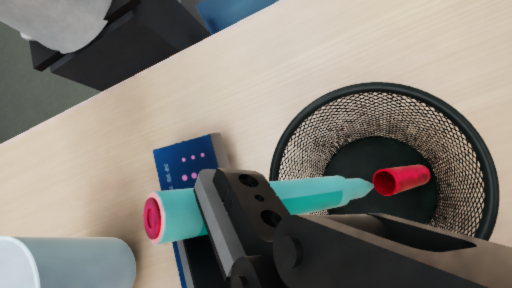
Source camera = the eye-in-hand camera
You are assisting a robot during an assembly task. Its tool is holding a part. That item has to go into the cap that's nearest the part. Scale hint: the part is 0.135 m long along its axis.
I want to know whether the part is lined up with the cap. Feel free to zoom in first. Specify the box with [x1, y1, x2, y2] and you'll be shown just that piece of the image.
[320, 130, 420, 230]
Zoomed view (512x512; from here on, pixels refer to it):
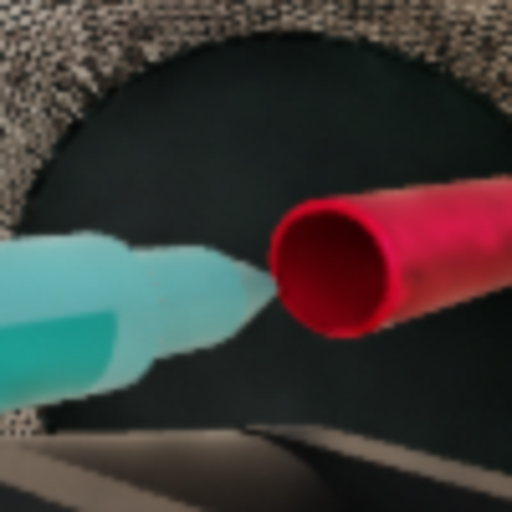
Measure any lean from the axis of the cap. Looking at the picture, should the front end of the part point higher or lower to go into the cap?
higher
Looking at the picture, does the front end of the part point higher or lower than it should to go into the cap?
lower
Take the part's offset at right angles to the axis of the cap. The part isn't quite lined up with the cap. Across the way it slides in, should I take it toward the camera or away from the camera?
toward
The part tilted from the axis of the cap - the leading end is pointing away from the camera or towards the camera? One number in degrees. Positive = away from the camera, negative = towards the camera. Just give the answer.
7
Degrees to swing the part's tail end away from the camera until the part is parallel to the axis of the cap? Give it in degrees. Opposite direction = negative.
7
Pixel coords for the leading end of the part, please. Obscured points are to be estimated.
[266, 286]
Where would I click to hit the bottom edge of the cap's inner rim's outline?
[348, 327]
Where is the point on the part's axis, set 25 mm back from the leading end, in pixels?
[150, 303]
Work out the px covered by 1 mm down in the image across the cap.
8.7
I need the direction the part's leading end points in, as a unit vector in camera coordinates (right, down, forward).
[0.76, 0.02, 0.65]
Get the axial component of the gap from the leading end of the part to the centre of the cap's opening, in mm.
6.0
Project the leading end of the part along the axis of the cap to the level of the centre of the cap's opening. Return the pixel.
[295, 279]
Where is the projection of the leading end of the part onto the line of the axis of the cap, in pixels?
[301, 275]
